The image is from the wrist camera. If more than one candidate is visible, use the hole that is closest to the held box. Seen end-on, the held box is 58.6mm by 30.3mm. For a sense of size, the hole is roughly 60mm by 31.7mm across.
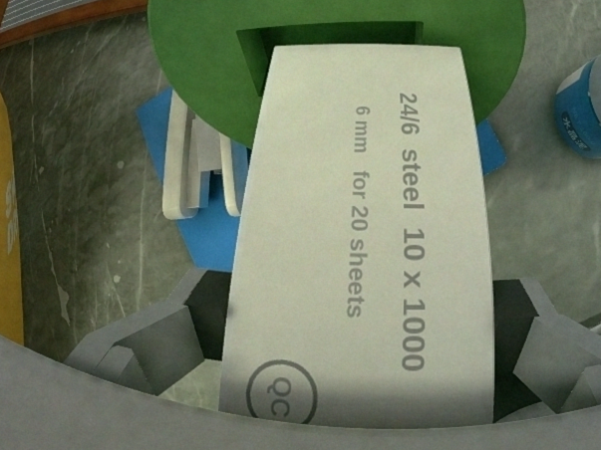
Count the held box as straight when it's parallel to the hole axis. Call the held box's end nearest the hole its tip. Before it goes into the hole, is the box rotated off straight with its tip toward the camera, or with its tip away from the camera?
It's rotated with its tip toward the camera.
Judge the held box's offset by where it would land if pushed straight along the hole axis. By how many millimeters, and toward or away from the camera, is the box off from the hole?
3.3 mm away from the camera.
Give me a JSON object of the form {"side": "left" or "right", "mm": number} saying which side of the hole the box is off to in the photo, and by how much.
{"side": "right", "mm": 12.5}
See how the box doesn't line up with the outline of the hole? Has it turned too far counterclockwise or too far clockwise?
clockwise
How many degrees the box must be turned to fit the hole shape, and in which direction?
2° counterclockwise
